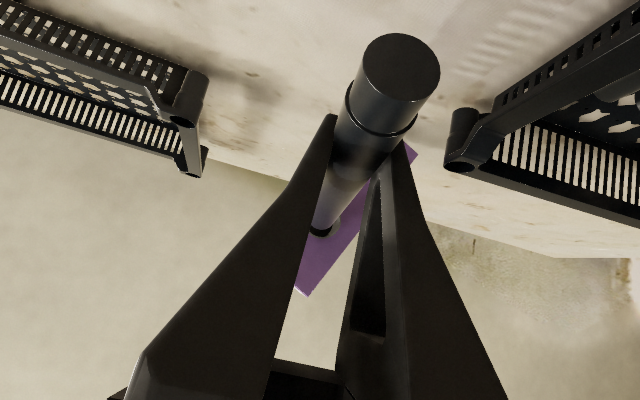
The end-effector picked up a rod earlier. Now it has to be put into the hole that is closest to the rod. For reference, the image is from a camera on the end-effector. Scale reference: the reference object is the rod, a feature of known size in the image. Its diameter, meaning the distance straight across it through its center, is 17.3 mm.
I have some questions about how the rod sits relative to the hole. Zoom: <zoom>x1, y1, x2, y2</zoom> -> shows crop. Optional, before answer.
<zoom>270, 170, 370, 270</zoom>
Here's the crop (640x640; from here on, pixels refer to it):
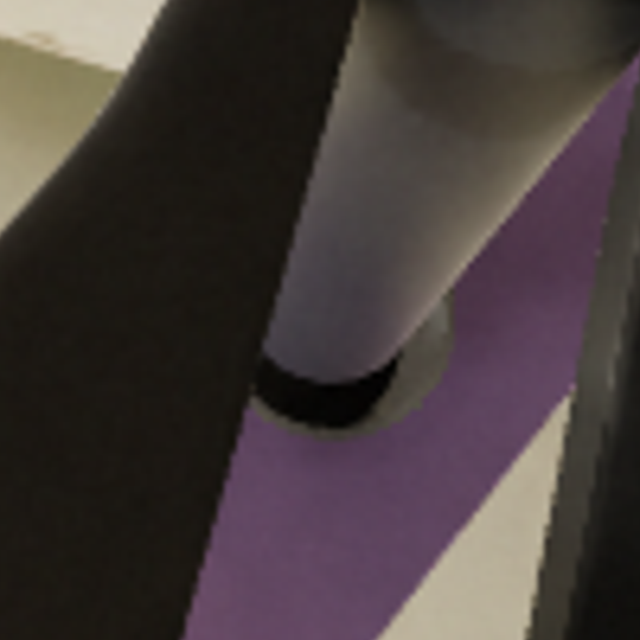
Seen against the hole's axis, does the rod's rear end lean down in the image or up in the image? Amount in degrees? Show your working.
Leading end at (328, 293)
50 mm back along its center line: (406, 148)
If it were straight, that would be at (481, 195)
The difference has a component of 44.6 px up in the image
At about 13.61 px/mm, that's 44.6 / 13.61 = 3.3 mm
Its rear end leans asin(3.3 / 50) = 4° that way, so its leading end points down in the image
Final answer: up, 4°
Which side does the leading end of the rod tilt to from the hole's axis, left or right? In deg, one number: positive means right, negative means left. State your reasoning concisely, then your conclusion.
Leading end at (328, 293)
50 mm back along its center line: (406, 148)
If it were straight, that would be at (481, 195)
The difference has a component of 72.8 px left
At about 13.4 px/mm, that's 72.8 / 13.4 = 5.4 mm
Its rear end leans asin(5.4 / 50) = 6° that way, so its leading end points right
Final answer: 6
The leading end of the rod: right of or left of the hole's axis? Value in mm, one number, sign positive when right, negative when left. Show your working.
Leading end at (328, 293), hole at (332, 310)
Gap along the axis ≈ 6.3 mm
Pushed straight in, it lands at (314, 302)
Its miss has a component of 18.0 px left
Scale that way ≈ 9.83 px/mm
Offset = 18.0 / 9.83 = 1.8 mm
Final answer: -1.8
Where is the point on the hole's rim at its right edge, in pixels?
(446, 314)
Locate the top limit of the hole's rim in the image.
(332, 195)
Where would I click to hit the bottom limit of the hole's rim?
(333, 429)
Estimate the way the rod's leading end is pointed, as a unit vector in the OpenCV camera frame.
[-0.11, 0.26, 0.96]
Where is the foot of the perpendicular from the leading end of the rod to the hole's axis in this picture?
(347, 302)
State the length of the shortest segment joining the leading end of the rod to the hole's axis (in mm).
2.0 mm
